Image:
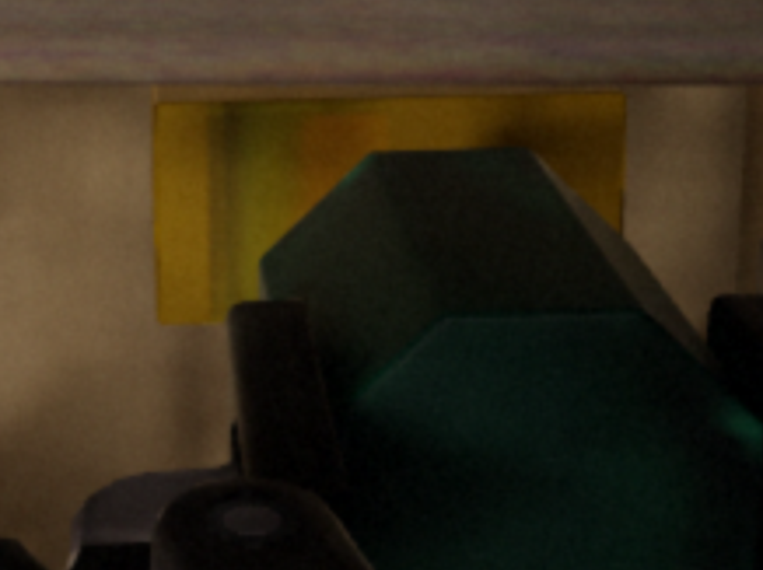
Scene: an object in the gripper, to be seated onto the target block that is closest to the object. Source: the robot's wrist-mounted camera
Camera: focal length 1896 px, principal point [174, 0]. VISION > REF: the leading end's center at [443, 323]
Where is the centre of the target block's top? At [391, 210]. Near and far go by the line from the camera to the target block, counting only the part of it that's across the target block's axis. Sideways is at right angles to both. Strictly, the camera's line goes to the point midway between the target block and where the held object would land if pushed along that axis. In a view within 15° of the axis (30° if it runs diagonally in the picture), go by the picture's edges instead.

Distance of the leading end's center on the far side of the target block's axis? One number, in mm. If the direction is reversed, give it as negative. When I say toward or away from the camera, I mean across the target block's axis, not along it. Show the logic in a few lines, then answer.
Leading end at [443, 323], target block at [391, 210]
Gap along the axis ≈ 47.5 mm
Pushed straight on, it lands at [378, 198]
Its miss has a component of 16.2 px toward the camera
Scale that way ≈ 7.75 px/mm
Offset = 16.2 / 7.75 = 2.1 mm
Final answer: -2.1

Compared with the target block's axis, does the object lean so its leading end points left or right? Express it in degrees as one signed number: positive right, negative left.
+2

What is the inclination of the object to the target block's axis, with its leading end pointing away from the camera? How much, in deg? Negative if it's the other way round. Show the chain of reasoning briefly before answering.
Leading end at [443, 323]
30 mm back along its center line: [502, 467]
If it were straight, that would be at [504, 440]
The difference has a component of 23.8 px away from the camera
At about 11.18 px/mm, that's 23.8 / 11.18 = 2.1 mm
Its rear end leans asin(2.1 / 30) = 4° that way, so its leading end points toward the camera
Final answer: -4
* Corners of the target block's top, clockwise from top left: [152, 100], [629, 90], [624, 317], [156, 328]
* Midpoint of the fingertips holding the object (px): [498, 392]
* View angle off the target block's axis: 18°
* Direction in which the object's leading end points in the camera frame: [-0.03, -0.24, 0.97]
